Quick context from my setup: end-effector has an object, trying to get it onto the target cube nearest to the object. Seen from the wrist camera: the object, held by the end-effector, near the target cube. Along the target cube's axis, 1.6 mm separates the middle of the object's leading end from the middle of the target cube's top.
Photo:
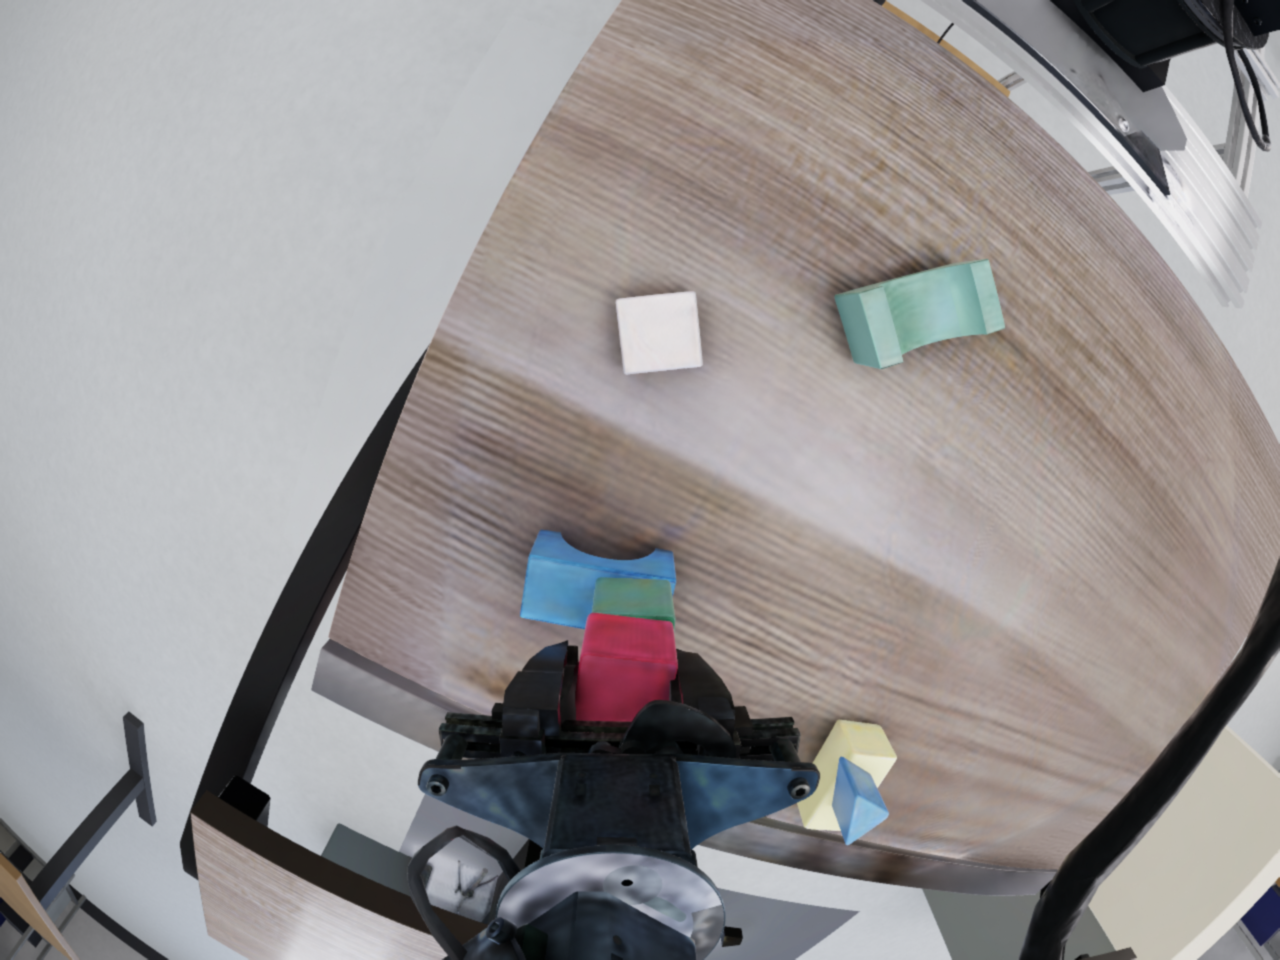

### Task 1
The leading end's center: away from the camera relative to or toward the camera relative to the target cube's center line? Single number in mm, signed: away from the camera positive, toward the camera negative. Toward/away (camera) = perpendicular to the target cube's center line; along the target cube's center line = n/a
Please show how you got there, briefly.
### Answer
Leading end at (624, 653), target cube at (631, 650)
Gap along the axis ≈ 1.6 mm
Pushed straight on, it lands at (624, 650)
Its miss has a component of 0.5 px away from the camera
Scale that way ≈ 2.33 px/mm
Offset = 0.5 / 2.33 = 0.2 mm
Answer: 0.2
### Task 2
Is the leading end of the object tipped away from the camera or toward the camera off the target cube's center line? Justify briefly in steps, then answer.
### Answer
If it were straight, the object would be seen about 33° from end-on
It's seen about 30° from end-on
Its back end leans 33 - 30 = 3° toward the camera, so its leading end points away from the camera
Answer: away
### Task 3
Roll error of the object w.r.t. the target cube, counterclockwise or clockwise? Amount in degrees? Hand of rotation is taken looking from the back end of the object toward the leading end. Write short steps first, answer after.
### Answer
Across its leading end, its midline runs from (583, 647) to (666, 658)
Matched to the target cube, that would run from (582, 651) to (666, 654)
So it's rolled about 6° clockwise
Answer: clockwise, 6°
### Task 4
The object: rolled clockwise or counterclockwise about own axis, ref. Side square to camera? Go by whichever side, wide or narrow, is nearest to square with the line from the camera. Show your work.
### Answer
Across its leading end, its midline runs from (583, 647) to (666, 658)
Square to the camera, that would run from (582, 652) to (666, 653)
So it's rolled about 7° clockwise
Answer: clockwise
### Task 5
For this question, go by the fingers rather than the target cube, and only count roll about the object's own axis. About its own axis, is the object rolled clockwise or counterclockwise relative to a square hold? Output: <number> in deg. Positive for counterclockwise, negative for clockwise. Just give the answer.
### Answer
-8
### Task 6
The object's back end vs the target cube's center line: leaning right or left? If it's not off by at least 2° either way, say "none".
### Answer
none
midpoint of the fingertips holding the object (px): (623, 672)
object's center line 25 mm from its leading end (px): (624, 691)
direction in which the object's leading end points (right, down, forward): [-0.02, -0.21, 0.98]
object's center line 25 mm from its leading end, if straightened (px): (623, 695)
